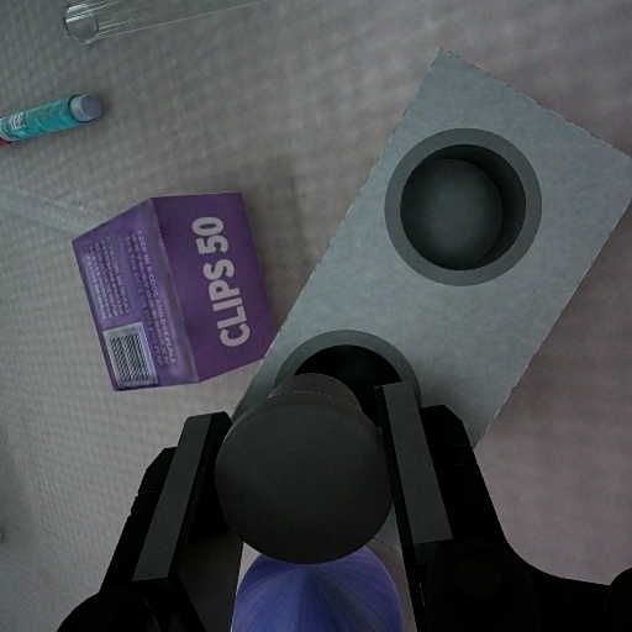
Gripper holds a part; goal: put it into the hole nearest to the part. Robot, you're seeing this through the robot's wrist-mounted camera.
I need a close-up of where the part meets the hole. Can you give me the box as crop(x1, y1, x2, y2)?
crop(170, 260, 490, 580)
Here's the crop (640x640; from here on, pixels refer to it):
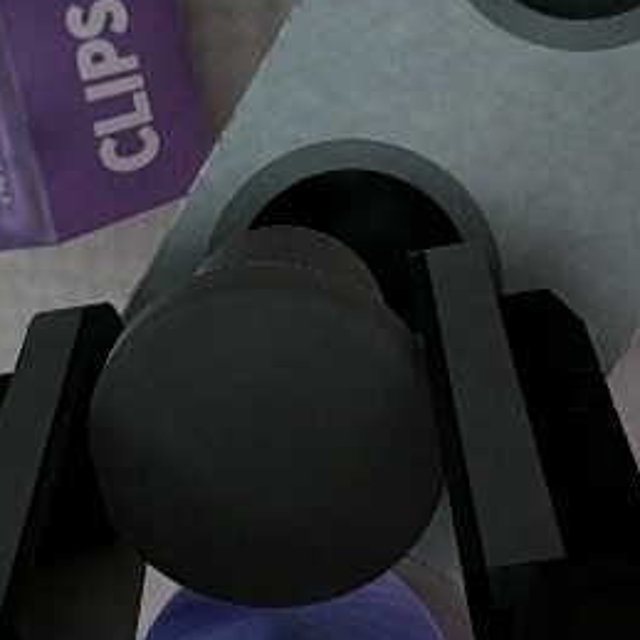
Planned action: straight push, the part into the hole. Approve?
Not yet. Tilt the part's rear end 9° up in the image, pivoting on its leading end. Move the part 7.1 mm right and 2.6 mm up in the image. Then slide it straight in.
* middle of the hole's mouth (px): [352, 287]
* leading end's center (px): [285, 315]
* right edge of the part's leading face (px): [385, 317]
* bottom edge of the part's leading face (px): [286, 406]
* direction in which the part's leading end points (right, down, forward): [0.06, -0.25, 0.97]
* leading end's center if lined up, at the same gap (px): [352, 292]
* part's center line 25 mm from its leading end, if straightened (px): [272, 396]
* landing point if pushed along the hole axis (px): [286, 310]
